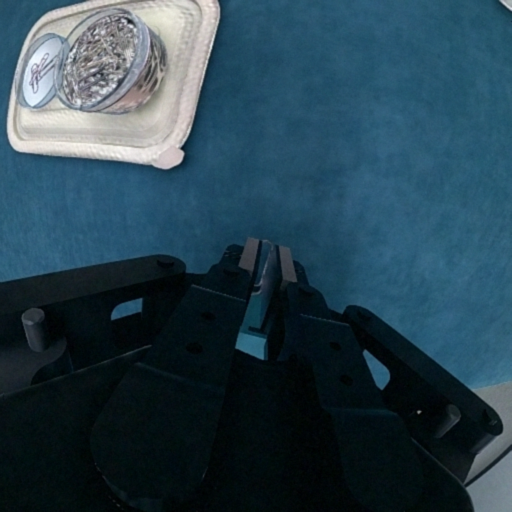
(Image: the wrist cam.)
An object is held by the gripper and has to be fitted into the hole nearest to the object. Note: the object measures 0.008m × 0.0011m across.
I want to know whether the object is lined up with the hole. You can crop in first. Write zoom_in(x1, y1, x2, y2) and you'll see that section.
zoom_in(180, 240, 330, 390)
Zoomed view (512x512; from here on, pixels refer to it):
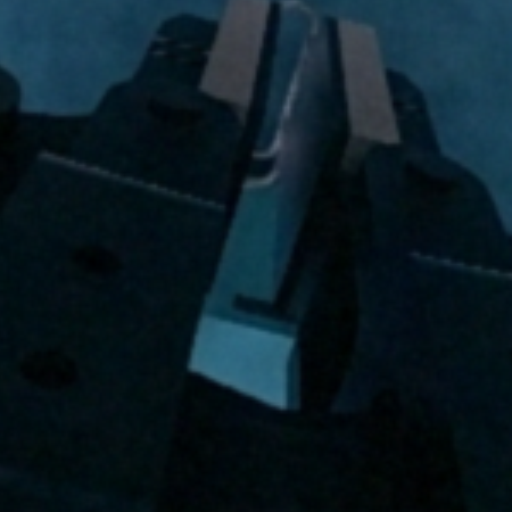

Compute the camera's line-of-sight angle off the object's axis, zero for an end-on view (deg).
64 deg

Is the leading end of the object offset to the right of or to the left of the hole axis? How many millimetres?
left, 8.2 mm

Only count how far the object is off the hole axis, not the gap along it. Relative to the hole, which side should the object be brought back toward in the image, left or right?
Right

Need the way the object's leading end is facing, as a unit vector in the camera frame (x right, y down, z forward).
[-0.26, 0.92, 0.30]

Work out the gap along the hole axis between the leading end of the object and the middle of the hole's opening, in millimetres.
20.4 mm

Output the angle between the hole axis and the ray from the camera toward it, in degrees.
53 deg

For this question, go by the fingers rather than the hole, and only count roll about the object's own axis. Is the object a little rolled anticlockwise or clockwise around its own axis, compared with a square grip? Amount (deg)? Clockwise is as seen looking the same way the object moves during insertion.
anticlockwise, 13 deg

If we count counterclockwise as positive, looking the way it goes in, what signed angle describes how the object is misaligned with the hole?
14°

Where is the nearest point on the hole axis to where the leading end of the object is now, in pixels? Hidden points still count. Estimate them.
[303, 202]

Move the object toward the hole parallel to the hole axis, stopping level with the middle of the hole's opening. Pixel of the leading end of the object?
[215, 295]

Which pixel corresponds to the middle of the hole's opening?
[266, 309]

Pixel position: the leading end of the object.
[248, 186]
